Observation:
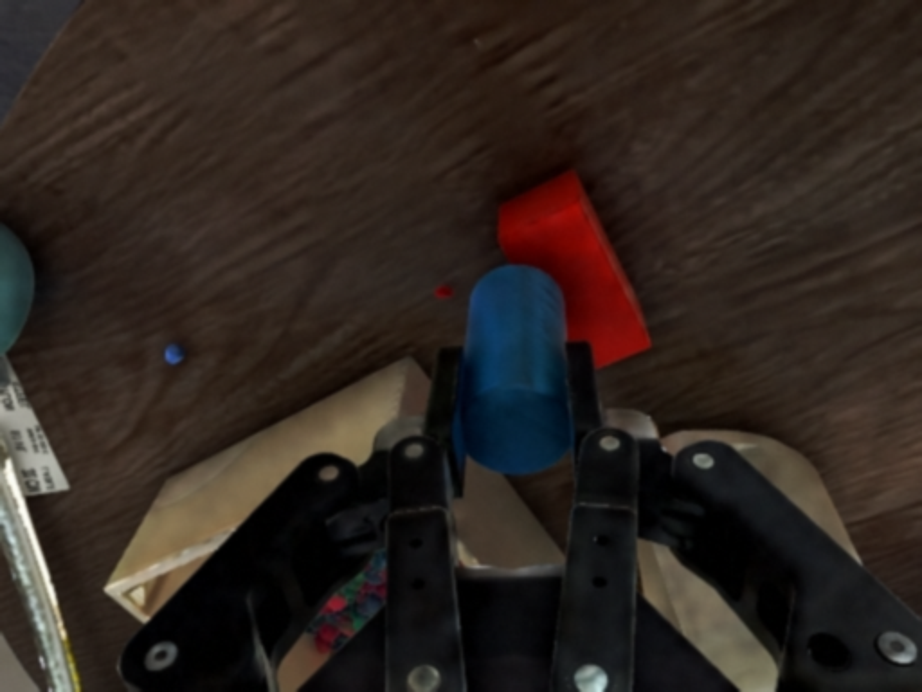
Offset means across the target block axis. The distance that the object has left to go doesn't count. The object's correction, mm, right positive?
18.9 mm
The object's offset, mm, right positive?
-18.9 mm
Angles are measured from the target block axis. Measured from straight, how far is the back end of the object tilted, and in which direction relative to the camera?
3°, away from the camera
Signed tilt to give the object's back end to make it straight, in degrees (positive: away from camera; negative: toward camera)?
-3°
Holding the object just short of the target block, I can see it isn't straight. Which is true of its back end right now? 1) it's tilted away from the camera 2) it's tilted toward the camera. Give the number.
1
